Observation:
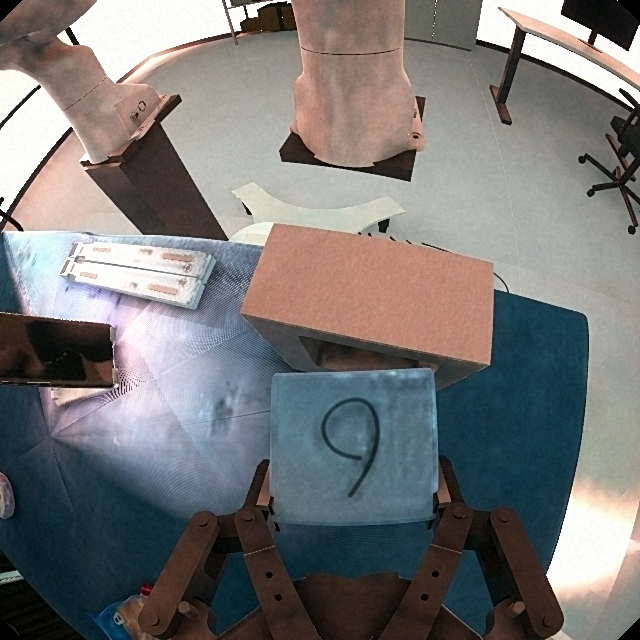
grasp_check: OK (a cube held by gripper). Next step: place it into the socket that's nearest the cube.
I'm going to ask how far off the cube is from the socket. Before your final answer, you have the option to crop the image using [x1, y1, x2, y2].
[170, 240, 480, 550]
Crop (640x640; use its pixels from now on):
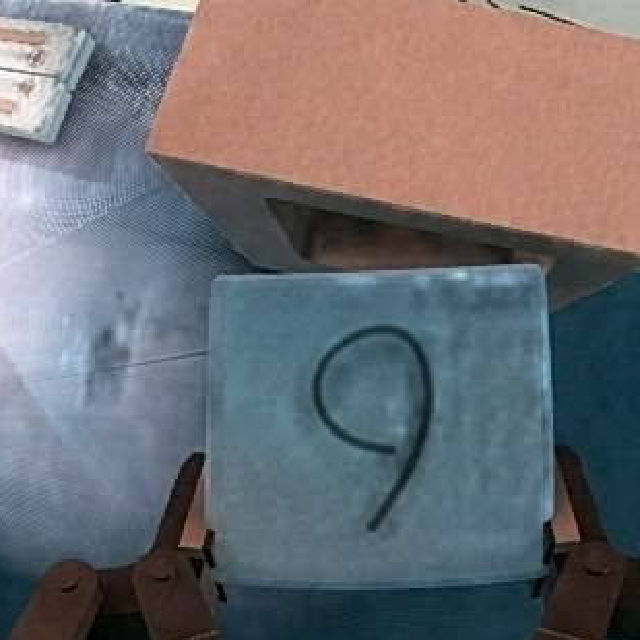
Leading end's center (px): [378, 286]
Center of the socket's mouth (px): [407, 260]
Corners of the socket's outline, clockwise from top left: [262, 195], [566, 259], [504, 302], [299, 258]
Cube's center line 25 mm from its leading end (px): [381, 383]
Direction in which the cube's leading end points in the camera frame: [-0.01, -0.96, 0.29]
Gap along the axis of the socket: 11.9 mm
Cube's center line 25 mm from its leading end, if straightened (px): [355, 381]
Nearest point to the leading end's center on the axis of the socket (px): [398, 300]
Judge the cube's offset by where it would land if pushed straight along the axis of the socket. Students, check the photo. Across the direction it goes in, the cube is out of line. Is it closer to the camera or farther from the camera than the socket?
Closer
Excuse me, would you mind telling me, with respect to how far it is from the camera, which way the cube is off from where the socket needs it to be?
Too near the camera
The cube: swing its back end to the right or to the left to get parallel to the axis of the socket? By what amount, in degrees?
Left, 15°
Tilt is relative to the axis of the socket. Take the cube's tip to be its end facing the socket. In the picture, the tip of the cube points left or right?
left
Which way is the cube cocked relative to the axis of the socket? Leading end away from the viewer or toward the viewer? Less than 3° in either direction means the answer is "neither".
Toward
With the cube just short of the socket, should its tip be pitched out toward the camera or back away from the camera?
Back away from the camera
